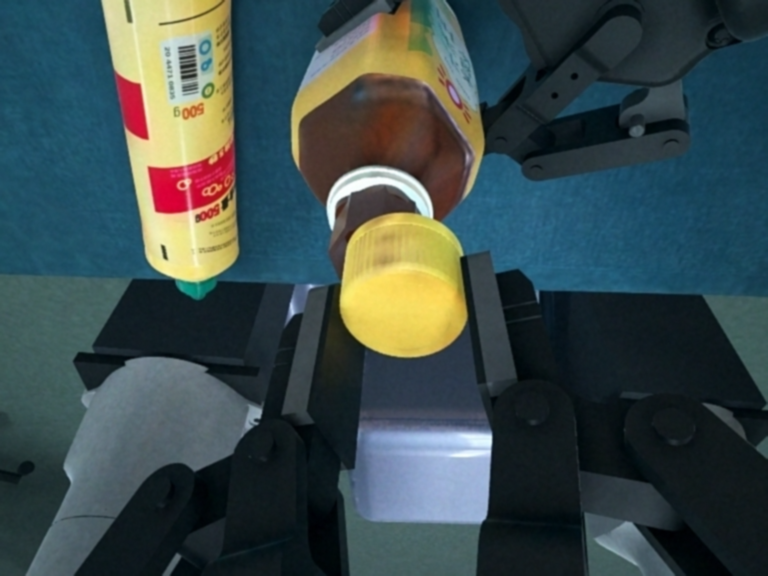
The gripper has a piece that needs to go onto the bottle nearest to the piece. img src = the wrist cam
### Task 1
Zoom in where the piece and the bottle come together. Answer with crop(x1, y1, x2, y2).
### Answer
crop(260, 160, 550, 450)
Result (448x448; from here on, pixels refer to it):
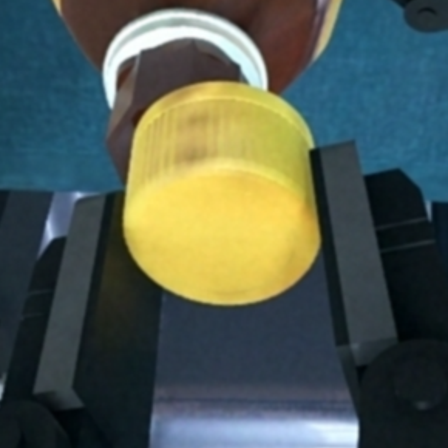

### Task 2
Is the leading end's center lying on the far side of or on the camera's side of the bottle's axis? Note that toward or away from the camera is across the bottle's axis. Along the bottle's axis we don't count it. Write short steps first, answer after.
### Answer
Leading end at [221, 157], bottle at [178, 153]
Gap along the axis ≈ 3.2 mm
Pushed straight on, it lands at [221, 145]
Its miss has a component of 10.0 px towards the camera
Scale that way ≈ 4.73 px/mm
Offset = 10.0 / 4.73 = 2.1 mm
=> camera's side

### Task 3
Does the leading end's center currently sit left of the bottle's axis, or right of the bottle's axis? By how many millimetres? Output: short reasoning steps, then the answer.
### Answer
Leading end at [221, 157], bottle at [178, 153]
Gap along the axis ≈ 3.2 mm
Pushed straight on, it lands at [221, 145]
Its miss has a component of 42.4 px right
Scale that way ≈ 6.06 px/mm
Offset = 42.4 / 6.06 = 7.0 mm
=> right, 7.0 mm
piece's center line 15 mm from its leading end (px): [219, 222]
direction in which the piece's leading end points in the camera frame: [0.04, -0.68, 0.74]
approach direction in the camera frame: [0.04, -0.67, 0.74]
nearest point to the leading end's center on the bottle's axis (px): [177, 165]
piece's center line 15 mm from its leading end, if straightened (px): [219, 222]
